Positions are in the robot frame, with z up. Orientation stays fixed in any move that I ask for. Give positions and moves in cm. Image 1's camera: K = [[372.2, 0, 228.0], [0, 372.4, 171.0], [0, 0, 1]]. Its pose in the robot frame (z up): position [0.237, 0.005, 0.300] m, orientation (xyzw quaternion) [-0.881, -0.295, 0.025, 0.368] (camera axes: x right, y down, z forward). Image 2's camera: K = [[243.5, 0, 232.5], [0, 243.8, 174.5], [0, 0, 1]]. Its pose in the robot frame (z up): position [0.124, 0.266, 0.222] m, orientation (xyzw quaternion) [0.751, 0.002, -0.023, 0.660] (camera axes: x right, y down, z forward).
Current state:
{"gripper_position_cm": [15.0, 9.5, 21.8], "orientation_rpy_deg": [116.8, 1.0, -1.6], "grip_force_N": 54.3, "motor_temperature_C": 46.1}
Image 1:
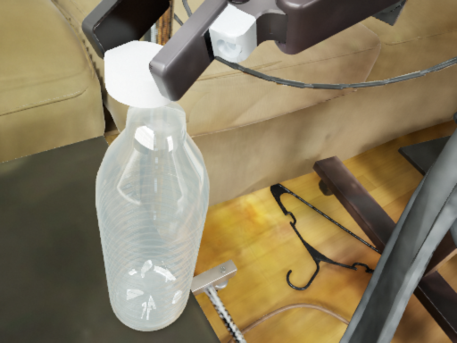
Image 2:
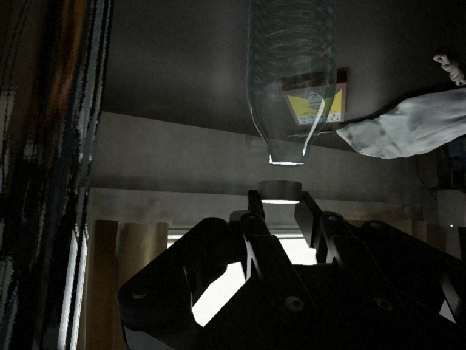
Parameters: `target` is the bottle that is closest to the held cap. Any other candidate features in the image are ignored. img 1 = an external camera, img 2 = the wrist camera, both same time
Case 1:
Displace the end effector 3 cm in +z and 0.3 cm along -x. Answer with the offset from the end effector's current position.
[-0.3, 0.0, 3.0]
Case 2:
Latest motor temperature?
46.1 C
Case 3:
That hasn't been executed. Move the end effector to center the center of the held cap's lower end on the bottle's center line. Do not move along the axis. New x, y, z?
[15.6, 9.8, 21.8]
